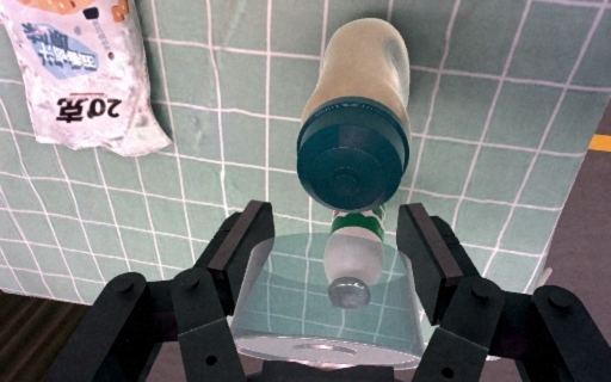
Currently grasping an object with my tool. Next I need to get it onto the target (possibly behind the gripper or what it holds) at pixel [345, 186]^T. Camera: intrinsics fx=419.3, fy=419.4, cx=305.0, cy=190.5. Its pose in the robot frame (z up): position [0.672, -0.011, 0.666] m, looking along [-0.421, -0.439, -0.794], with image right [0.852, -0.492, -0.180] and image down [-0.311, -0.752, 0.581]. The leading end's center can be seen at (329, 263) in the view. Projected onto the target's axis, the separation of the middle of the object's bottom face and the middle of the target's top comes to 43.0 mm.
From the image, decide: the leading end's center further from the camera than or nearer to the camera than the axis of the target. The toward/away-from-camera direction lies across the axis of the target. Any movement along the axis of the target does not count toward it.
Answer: Nearer
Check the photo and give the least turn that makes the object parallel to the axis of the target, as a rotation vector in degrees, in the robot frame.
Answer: [-24, 9, 0]
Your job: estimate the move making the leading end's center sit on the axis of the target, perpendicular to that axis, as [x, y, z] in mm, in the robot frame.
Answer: [-0.5, -1.6, 0.0]
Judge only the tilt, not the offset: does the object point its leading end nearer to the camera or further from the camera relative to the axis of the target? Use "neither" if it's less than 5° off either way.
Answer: Nearer
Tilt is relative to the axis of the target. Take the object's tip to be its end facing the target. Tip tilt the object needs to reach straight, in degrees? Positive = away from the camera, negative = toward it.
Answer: +25°
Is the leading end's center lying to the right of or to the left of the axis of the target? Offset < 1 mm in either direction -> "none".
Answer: none
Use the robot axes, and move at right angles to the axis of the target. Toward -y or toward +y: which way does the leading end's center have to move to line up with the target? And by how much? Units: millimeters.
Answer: -y, 2 mm
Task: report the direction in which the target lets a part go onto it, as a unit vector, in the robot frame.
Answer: [0.00, 0.00, -1.00]
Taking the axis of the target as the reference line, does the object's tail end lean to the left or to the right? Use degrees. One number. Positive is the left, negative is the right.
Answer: -7
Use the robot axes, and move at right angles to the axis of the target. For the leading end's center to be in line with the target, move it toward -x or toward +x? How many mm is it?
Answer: -x, 1 mm
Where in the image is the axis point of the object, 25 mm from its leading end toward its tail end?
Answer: (324, 351)
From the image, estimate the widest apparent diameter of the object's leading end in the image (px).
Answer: 161 px
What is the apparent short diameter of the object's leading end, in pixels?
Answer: 53 px
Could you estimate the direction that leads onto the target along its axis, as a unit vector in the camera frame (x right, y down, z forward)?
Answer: [0.18, -0.58, 0.79]
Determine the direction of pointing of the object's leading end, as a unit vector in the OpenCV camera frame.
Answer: [0.09, -0.88, 0.47]
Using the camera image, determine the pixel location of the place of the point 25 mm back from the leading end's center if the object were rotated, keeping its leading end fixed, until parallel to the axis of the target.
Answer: (316, 334)
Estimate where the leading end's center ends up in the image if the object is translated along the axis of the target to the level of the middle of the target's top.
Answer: (344, 182)
